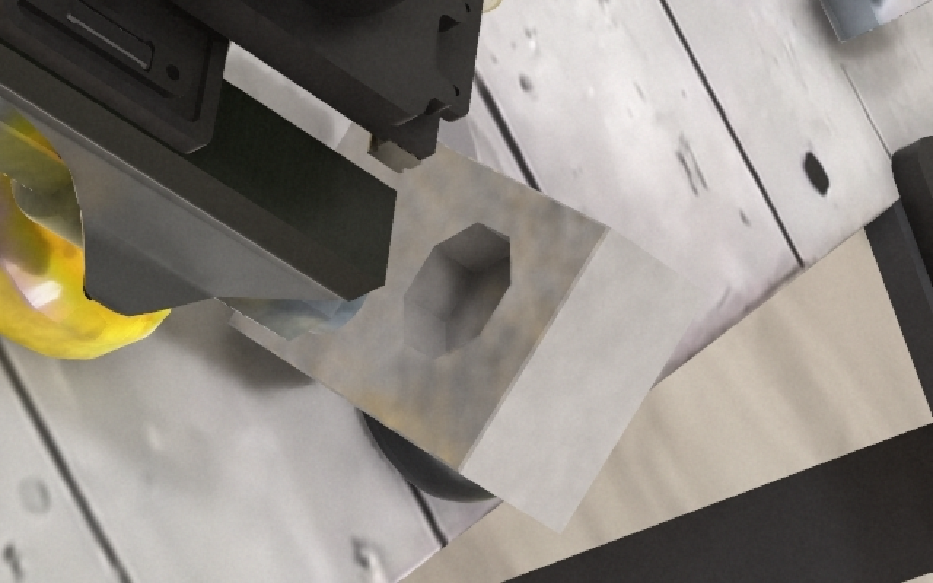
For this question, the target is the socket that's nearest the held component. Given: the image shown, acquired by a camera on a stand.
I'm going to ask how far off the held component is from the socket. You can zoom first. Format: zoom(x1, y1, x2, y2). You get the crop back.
zoom(260, 160, 640, 540)
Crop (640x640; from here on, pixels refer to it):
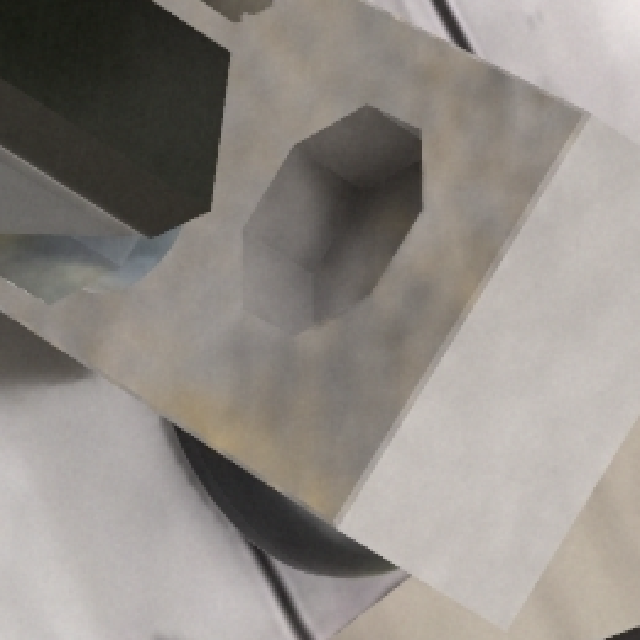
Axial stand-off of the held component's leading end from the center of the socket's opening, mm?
15.4 mm
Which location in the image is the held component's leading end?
(131, 220)
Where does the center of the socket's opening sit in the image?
(330, 219)
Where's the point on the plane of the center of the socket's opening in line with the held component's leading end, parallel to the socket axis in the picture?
(216, 273)
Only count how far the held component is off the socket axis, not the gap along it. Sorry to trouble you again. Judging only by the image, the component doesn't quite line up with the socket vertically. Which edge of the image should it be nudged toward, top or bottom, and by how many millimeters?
Top, 13.7 mm
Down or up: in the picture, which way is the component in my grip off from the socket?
down
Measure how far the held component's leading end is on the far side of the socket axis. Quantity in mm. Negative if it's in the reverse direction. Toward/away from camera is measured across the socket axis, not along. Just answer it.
15.5
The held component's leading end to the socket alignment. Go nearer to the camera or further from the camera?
nearer
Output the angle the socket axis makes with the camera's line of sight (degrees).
55
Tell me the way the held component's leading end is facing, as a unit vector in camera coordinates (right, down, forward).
[0.69, 0.43, 0.58]
